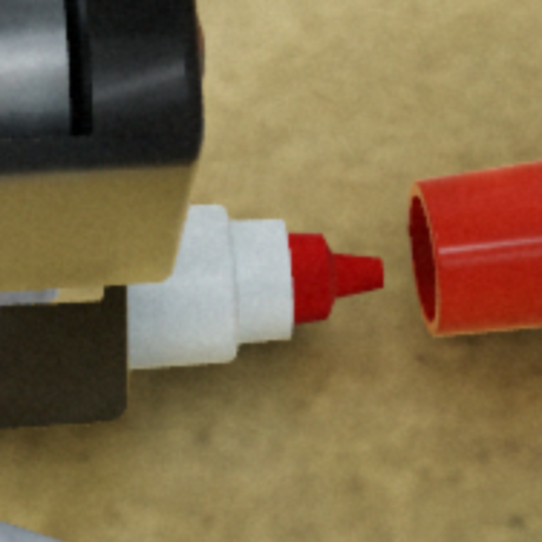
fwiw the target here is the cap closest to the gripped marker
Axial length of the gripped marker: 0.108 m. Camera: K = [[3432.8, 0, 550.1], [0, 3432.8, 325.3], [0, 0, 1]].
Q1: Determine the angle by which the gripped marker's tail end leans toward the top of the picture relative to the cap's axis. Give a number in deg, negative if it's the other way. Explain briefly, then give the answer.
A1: Leading end at (381, 272)
20 mm back along its center line: (189, 285)
If it were straight, that would be at (190, 297)
The difference has a component of 12.1 px toward the top of the picture
At about 9.72 px/mm, that's 12.1 / 9.72 = 1.2 mm
Its tail end leans asin(1.2 / 20) = 3° that way, so its leading end points toward the bottom of the picture
Answer: 3
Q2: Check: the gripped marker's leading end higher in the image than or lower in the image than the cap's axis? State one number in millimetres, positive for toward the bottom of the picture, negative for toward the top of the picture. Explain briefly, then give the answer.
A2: Leading end at (381, 272), cap at (423, 258)
Gap along the axis ≈ 4.3 mm
Pushed straight in, it lands at (422, 267)
Its miss has a component of 8.7 px toward the bottom of the picture
Scale that way ≈ 9.62 px/mm
Offset = 8.7 / 9.62 = 0.9 mm
Answer: 0.9
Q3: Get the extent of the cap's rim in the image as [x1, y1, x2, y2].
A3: [410, 195, 436, 322]
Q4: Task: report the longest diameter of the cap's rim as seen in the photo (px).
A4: 128 px
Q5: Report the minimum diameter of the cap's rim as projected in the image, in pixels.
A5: 21 px
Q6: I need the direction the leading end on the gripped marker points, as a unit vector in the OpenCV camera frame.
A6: [0.98, -0.07, 0.17]
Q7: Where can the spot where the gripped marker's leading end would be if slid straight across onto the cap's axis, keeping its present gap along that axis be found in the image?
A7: (382, 264)
